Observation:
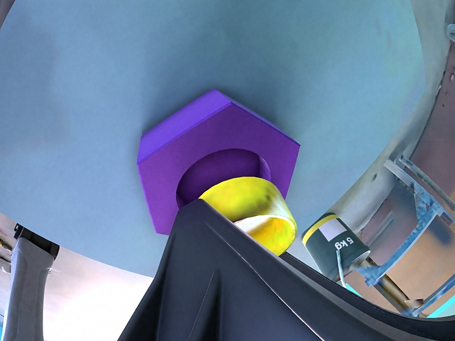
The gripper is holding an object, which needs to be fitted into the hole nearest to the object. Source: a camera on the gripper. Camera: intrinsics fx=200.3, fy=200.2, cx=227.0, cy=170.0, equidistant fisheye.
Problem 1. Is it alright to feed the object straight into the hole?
No. Swing the object's back end 5° to the right and 2° further from the camera, pivoting on its leading end. Move the object 0.5 mm to the left and 7.7 mm nearer to the camera. Then guide it straight in.
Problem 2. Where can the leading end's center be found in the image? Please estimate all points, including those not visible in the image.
(237, 213)
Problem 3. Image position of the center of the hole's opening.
(226, 192)
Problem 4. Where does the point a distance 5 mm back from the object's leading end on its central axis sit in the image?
(240, 222)
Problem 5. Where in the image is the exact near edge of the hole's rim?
(208, 154)
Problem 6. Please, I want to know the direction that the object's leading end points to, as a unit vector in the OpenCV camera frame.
[-0.22, -0.56, 0.80]
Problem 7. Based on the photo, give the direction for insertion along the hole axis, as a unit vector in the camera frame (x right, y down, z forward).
[-0.30, -0.55, 0.78]
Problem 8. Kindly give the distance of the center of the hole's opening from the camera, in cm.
8.0 cm
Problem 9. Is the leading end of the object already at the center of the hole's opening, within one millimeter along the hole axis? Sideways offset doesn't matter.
no
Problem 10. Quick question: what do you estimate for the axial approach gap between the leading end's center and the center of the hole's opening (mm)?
5.8 mm
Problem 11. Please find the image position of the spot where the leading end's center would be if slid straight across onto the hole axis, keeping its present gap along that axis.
(230, 202)
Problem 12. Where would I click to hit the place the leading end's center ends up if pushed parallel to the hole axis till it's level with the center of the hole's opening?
(232, 203)
